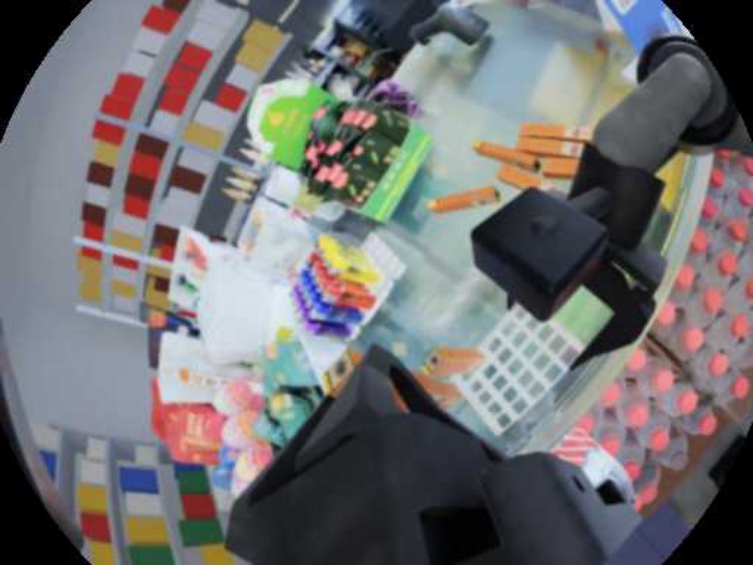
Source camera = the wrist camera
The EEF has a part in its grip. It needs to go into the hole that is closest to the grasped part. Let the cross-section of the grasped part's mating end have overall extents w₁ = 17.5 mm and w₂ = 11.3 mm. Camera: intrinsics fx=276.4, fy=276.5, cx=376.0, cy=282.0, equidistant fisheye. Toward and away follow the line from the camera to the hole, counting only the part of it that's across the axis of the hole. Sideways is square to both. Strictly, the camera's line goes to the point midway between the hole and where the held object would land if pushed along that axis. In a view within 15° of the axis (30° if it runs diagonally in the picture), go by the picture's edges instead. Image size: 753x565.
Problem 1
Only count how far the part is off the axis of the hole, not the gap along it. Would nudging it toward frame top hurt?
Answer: No
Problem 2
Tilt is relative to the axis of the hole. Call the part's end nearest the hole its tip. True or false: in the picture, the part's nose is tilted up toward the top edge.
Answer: False
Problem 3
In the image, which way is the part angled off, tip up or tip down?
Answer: Tip down
